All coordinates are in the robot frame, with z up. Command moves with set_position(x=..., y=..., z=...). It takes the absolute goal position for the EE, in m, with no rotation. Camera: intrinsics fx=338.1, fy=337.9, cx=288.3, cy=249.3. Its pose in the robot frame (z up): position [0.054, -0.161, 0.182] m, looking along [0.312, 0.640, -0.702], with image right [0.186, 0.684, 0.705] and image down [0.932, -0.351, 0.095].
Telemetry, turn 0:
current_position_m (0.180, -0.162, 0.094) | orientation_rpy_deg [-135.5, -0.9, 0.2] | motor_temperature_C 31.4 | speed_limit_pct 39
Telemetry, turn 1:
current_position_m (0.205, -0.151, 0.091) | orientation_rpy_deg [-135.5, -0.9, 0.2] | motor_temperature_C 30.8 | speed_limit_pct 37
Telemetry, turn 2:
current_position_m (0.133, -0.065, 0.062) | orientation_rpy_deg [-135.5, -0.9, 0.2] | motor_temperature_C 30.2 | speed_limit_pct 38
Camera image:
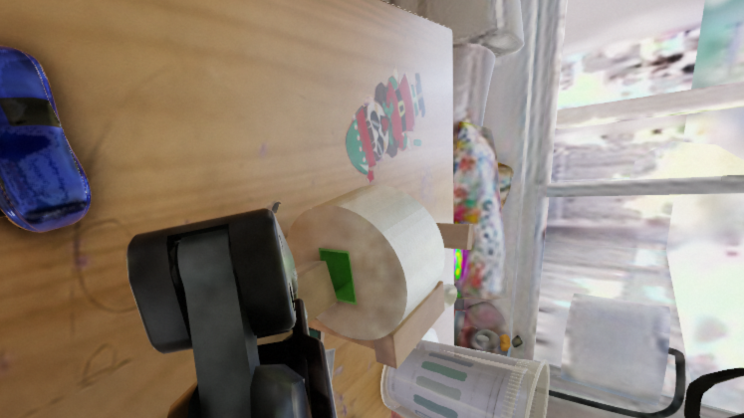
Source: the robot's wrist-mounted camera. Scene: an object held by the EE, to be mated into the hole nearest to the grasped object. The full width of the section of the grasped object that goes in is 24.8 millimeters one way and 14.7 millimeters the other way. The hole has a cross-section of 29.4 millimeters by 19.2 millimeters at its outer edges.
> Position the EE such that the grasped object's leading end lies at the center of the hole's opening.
set_position(x=0.130, y=-0.061, z=0.070)

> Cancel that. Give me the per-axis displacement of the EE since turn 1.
(-0.072, 0.086, -0.029)

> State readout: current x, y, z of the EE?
(0.133, -0.065, 0.062)
